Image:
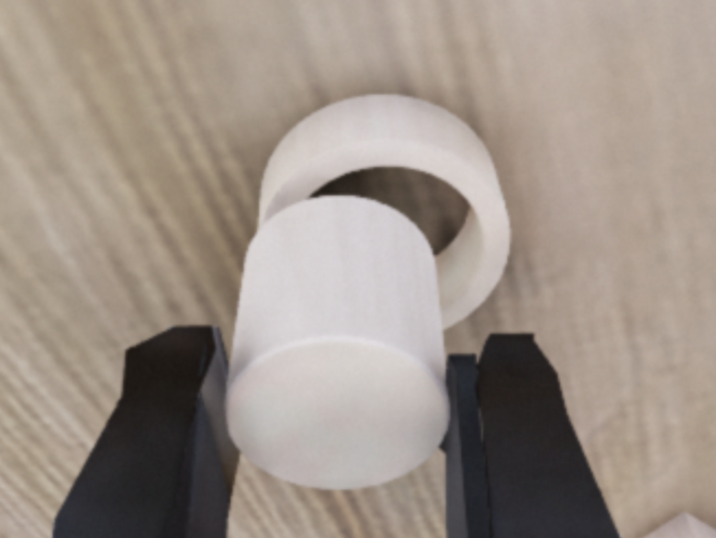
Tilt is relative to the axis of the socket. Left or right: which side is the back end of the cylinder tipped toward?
Left
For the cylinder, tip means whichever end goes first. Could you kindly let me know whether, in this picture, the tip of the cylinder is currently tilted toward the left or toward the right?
The tip is tilted toward the right.
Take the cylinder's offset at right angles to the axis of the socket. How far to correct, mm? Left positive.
-7 mm
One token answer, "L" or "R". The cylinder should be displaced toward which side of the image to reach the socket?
R
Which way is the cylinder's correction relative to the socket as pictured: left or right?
Right
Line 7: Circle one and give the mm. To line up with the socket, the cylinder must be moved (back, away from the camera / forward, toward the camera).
Back, away from the camera, 3 mm
